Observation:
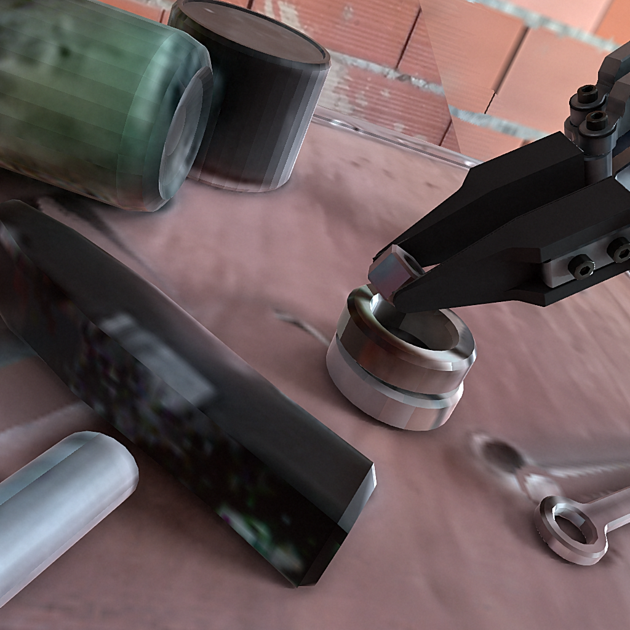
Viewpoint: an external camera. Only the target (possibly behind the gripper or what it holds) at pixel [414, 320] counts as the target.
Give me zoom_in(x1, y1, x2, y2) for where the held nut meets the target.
zoom_in(250, 190, 560, 500)
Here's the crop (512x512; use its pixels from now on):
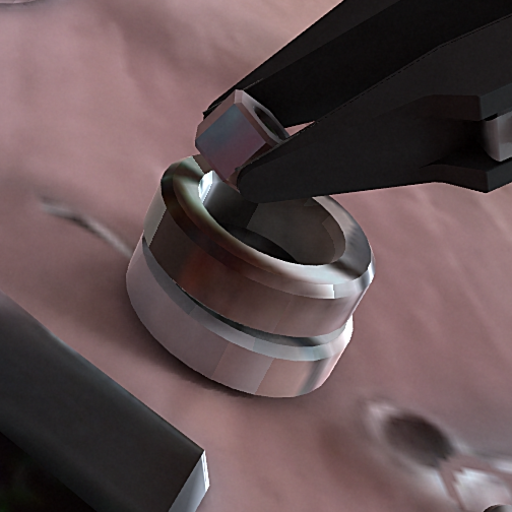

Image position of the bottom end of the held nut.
[223, 166]

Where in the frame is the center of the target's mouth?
[272, 214]

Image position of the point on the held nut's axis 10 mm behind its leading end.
[269, 123]

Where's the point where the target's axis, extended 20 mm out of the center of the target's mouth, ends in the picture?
[325, 113]

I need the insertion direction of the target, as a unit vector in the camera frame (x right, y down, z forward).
[-0.34, 0.79, 0.52]

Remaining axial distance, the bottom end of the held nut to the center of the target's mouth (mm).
6.4 mm

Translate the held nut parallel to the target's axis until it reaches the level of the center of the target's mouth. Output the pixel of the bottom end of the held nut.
[208, 198]

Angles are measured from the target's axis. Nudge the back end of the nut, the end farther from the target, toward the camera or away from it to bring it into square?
Toward the camera

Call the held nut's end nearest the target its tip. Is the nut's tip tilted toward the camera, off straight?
Yes.

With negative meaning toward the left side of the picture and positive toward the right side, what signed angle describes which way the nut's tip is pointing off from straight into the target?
-20°

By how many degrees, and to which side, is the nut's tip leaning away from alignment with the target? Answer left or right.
20 degrees, left

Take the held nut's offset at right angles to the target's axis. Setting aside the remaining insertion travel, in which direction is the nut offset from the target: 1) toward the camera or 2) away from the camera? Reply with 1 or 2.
1

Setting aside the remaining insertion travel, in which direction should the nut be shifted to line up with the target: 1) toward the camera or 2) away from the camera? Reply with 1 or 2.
2

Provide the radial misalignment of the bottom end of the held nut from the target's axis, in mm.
11.4 mm
